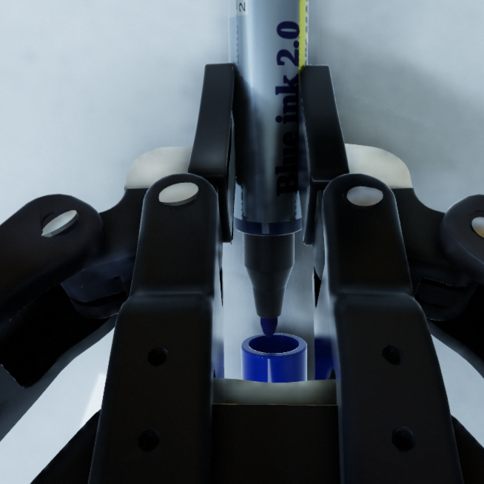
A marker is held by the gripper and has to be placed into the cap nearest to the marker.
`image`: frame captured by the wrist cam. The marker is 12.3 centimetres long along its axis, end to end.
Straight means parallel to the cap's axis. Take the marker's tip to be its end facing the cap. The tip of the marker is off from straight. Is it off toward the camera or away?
away
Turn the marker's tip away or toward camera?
toward
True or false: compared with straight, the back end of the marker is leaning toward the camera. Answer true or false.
true
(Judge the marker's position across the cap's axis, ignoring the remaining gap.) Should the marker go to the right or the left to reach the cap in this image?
The right
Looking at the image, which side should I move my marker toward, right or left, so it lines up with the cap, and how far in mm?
Right, 1 mm
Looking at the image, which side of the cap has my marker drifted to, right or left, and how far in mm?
Left, 1 mm
